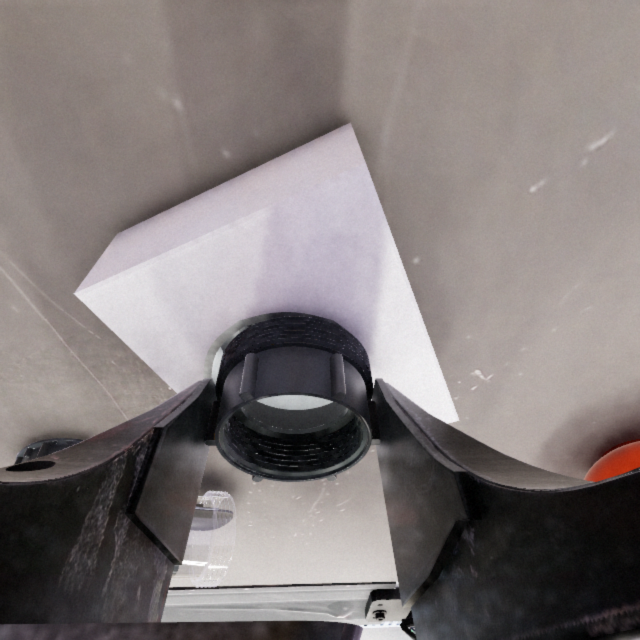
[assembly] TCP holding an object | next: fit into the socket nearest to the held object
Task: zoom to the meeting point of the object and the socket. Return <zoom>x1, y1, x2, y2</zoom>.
<zoom>90, 170, 430, 510</zoom>
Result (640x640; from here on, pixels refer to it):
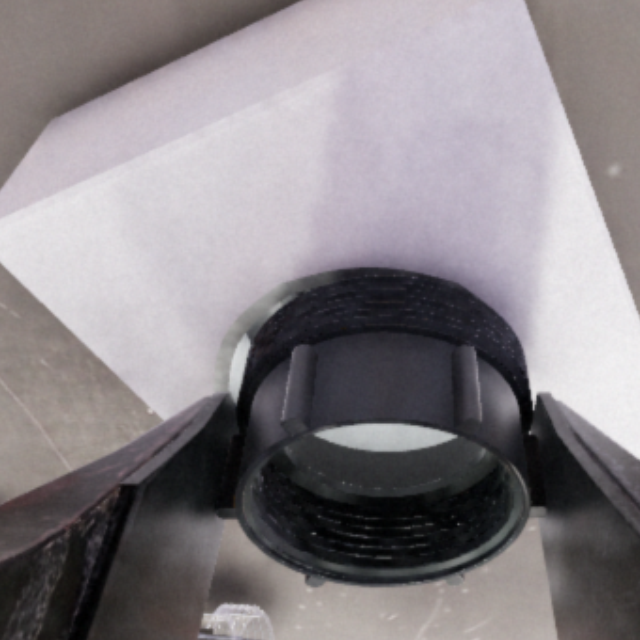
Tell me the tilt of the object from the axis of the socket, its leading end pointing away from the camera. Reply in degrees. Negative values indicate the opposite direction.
-1
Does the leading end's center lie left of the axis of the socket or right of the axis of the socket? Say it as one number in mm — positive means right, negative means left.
3.4
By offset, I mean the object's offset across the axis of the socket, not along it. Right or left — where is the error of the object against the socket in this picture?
Right
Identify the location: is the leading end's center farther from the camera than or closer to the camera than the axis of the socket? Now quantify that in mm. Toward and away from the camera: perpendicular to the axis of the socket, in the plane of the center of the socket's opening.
4.3 mm closer
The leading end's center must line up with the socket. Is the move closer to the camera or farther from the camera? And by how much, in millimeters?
4.3 mm farther
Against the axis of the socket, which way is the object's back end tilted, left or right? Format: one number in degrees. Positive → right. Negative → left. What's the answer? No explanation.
-1
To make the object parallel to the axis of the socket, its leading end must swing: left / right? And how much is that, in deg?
1° left
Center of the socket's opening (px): x=372, y=388
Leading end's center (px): x=389, y=376
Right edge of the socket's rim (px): x=513, y=389
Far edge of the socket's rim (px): x=372, y=475
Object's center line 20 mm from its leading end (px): x=387, y=456
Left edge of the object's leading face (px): x=250, y=373
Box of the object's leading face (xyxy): [251, 271, 526, 459]
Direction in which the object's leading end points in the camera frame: [-0.02, -0.65, 0.76]
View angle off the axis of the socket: 47°
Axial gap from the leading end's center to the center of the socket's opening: 0.7 mm
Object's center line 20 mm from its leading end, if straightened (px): x=388, y=455
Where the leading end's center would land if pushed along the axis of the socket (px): x=389, y=374
